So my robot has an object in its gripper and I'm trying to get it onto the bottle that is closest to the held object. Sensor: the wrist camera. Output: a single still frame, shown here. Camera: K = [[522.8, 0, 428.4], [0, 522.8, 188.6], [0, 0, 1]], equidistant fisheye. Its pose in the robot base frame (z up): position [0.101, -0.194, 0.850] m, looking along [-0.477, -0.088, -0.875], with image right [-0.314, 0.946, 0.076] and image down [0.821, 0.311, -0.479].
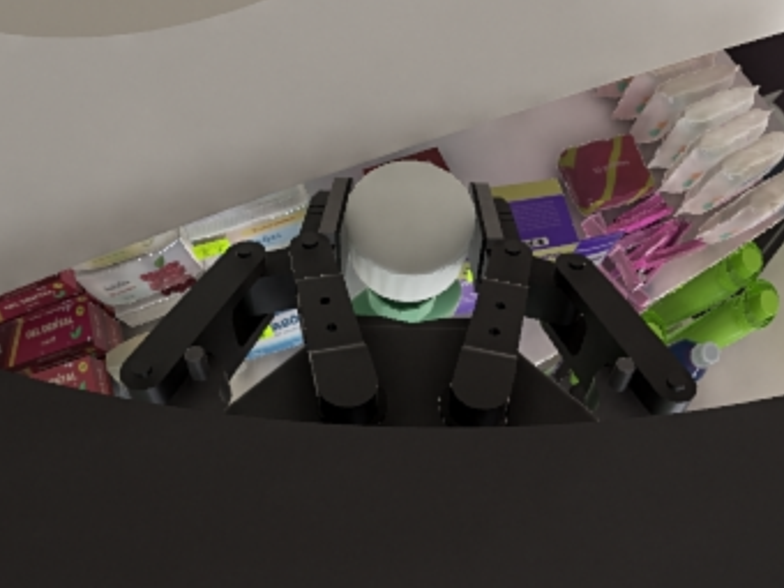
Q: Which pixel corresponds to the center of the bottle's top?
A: (403, 276)

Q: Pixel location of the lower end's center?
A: (407, 248)

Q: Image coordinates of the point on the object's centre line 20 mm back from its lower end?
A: (410, 229)

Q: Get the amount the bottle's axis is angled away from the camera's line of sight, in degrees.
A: 19.2

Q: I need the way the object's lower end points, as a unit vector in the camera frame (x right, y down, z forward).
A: [-0.08, 0.42, 0.90]

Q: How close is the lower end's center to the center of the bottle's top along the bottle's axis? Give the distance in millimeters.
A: Unclear at this size: probably 63 to 90 mm. A closer look would settle it.

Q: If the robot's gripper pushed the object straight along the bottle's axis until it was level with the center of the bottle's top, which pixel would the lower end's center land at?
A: (402, 300)

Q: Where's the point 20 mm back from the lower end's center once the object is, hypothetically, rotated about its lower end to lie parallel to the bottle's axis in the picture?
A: (410, 226)

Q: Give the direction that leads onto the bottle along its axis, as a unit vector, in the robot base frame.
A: [0.00, 0.00, -1.00]

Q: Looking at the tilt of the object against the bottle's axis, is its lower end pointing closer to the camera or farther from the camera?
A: farther

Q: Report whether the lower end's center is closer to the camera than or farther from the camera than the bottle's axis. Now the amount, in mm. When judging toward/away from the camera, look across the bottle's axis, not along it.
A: 13 mm closer

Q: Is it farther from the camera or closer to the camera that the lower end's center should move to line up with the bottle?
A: farther

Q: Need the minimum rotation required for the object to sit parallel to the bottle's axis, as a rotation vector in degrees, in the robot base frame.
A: [1, -4, 0]

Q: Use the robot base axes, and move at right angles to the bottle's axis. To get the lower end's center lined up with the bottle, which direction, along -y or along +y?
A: -y

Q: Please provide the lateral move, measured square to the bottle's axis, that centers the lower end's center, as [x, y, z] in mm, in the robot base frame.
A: [-12.0, -3.6, 0.0]
